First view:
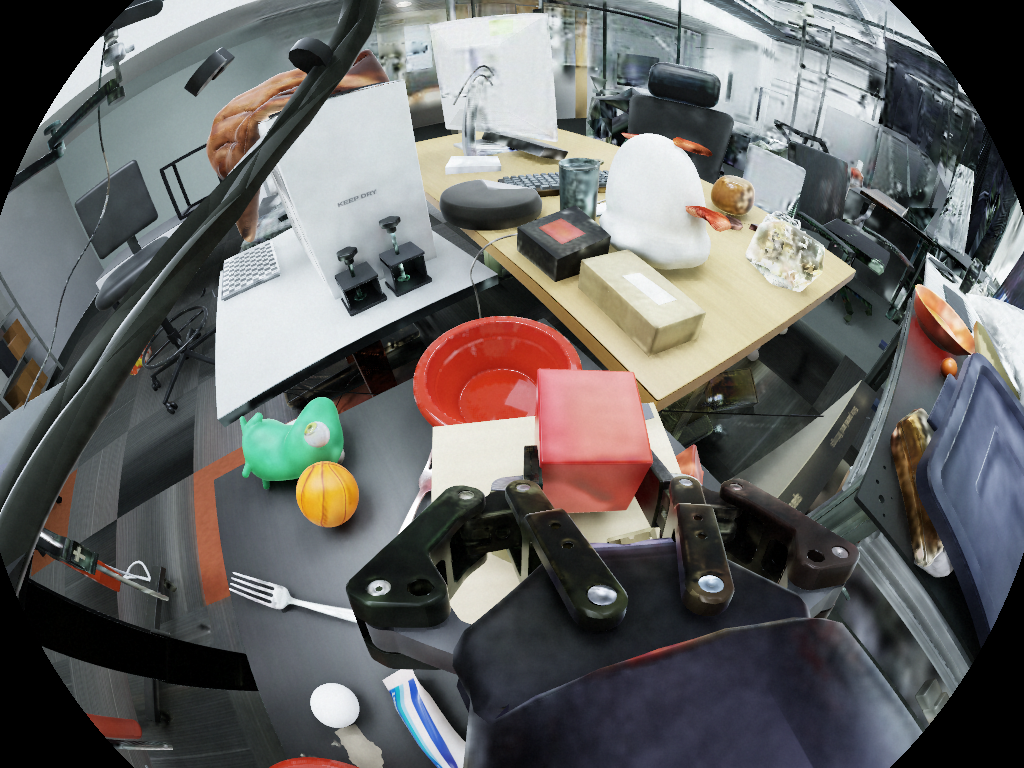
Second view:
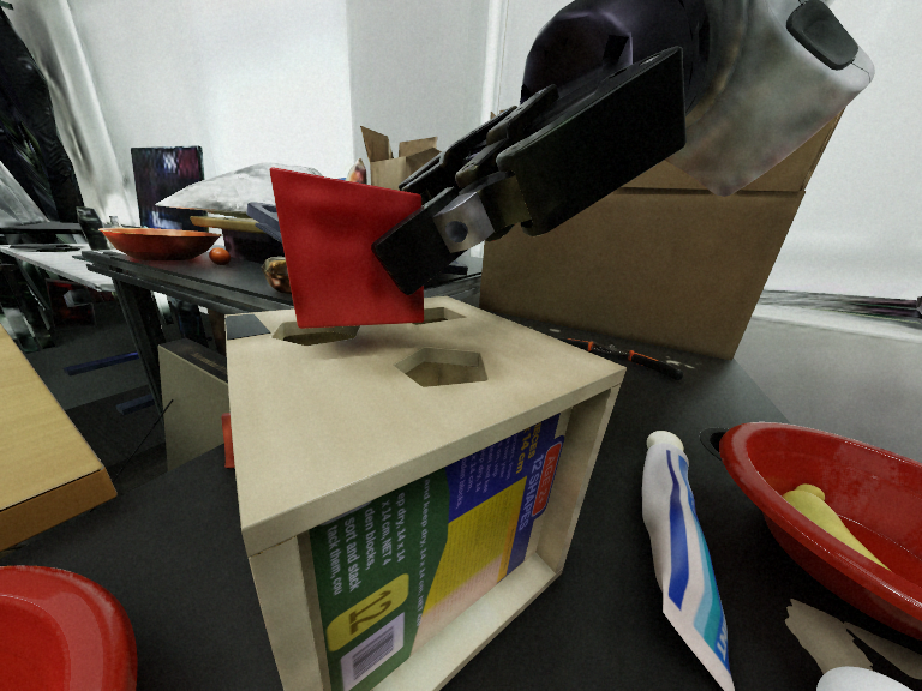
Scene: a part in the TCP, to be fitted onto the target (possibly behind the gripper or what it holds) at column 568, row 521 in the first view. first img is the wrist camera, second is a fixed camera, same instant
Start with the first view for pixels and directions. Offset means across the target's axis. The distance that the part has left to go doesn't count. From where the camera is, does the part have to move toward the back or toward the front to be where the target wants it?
front
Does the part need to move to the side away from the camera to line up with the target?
No
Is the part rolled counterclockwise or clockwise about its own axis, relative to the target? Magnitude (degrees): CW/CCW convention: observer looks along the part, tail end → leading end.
7° clockwise
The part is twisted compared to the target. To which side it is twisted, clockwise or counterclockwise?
Clockwise
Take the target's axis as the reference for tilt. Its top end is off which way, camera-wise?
Toward the camera.
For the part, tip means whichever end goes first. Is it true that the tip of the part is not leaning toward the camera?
Yes
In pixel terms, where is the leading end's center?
(578, 470)
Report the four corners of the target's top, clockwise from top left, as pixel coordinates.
(432, 426), (653, 400), (727, 617), (436, 670)
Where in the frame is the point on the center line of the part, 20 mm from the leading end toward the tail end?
(583, 451)
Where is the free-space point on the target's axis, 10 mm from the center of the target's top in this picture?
(569, 514)
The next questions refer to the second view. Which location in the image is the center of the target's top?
(409, 338)
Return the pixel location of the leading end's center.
(355, 309)
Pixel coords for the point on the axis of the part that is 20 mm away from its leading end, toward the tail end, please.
(355, 263)
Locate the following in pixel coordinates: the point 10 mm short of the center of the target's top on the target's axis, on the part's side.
(409, 318)
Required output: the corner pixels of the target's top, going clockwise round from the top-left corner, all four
(222, 315), (448, 294), (630, 366), (238, 532)
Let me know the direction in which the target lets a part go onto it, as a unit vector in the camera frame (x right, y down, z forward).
[-0.07, 0.93, 0.37]
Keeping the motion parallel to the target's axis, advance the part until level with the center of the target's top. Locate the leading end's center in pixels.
(357, 340)
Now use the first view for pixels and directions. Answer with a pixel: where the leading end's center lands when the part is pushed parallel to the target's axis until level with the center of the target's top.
(576, 482)
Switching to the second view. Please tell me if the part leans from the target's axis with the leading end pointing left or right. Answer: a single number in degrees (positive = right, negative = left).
-3
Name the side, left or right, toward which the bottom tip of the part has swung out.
left
